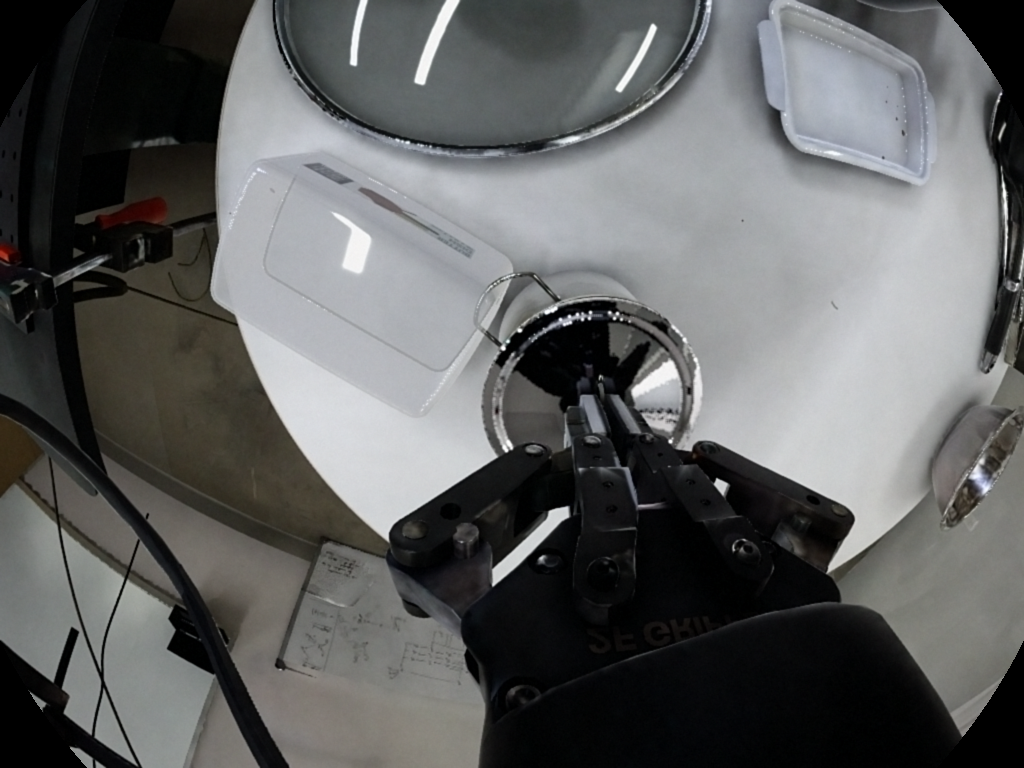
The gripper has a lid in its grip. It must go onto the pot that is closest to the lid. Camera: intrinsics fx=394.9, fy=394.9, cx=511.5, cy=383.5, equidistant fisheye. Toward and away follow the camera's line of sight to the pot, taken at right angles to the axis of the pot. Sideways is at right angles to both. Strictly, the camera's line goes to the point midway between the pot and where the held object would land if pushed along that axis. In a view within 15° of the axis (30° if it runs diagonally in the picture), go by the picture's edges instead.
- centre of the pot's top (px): [593, 400]
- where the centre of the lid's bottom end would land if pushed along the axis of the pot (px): [593, 402]
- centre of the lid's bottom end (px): [595, 408]
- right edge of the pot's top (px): [693, 366]
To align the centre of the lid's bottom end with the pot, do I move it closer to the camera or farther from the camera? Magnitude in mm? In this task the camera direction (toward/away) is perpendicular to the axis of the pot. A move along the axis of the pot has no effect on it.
closer, 0.6 mm
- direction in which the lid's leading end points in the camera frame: [0.04, -0.42, 0.91]
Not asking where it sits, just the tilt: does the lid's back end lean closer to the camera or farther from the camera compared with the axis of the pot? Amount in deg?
closer, 4.3°
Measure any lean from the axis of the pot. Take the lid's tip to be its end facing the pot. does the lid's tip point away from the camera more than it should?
yes
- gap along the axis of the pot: 5.8 mm
